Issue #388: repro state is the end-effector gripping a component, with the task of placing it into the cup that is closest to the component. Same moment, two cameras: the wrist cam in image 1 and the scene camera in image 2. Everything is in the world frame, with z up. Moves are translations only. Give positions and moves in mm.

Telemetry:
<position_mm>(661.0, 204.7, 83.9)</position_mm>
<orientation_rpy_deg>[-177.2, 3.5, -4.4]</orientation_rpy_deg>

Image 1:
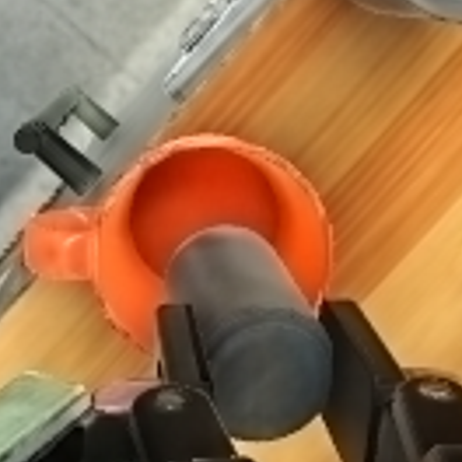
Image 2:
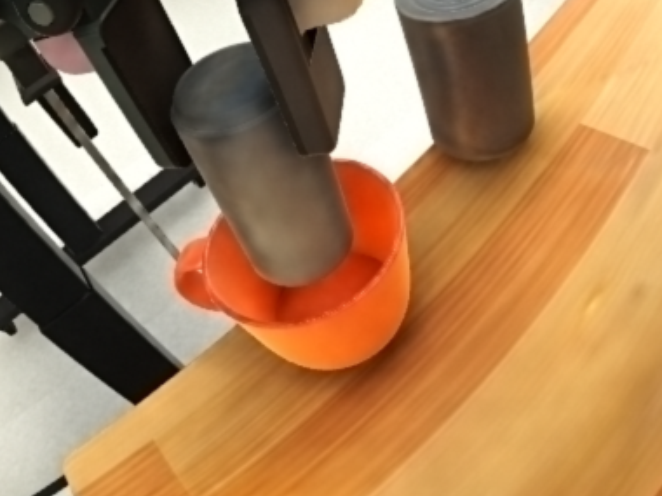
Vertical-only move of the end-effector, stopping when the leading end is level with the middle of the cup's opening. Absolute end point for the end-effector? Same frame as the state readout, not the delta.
(661.0, 204.7, 81.9)
